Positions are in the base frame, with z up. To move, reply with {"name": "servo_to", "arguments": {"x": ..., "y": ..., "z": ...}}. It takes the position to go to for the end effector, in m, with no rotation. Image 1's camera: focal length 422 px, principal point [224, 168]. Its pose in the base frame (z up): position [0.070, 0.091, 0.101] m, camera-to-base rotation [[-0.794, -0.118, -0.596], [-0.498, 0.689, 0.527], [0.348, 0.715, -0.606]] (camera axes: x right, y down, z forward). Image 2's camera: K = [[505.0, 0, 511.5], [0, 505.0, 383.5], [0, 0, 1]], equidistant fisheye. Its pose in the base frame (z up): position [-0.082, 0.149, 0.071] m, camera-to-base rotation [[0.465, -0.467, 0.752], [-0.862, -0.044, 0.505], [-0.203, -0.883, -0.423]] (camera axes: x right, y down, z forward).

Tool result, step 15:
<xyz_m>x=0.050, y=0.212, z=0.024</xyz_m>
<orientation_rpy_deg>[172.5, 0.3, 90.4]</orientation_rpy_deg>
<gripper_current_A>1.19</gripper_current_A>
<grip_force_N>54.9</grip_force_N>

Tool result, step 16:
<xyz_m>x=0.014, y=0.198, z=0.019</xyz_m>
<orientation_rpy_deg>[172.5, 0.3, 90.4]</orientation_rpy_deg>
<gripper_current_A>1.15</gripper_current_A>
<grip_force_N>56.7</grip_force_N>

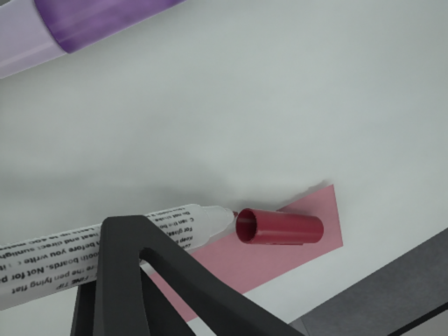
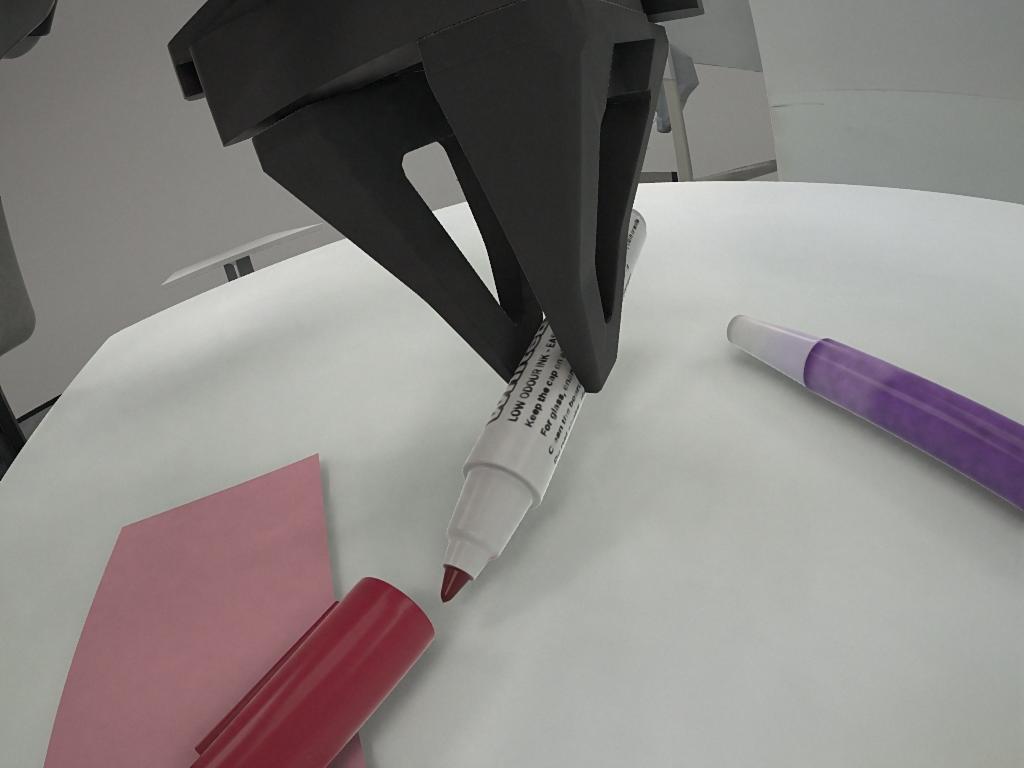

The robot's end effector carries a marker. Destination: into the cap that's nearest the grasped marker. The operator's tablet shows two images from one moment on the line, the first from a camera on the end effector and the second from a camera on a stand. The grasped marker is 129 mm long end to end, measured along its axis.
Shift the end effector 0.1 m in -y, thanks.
{"name": "servo_to", "arguments": {"x": 0.014, "y": 0.098, "z": 0.019}}

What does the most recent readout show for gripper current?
1.15 A

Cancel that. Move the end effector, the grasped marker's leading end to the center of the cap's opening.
{"name": "servo_to", "arguments": {"x": 0.008, "y": 0.202, "z": 0.022}}
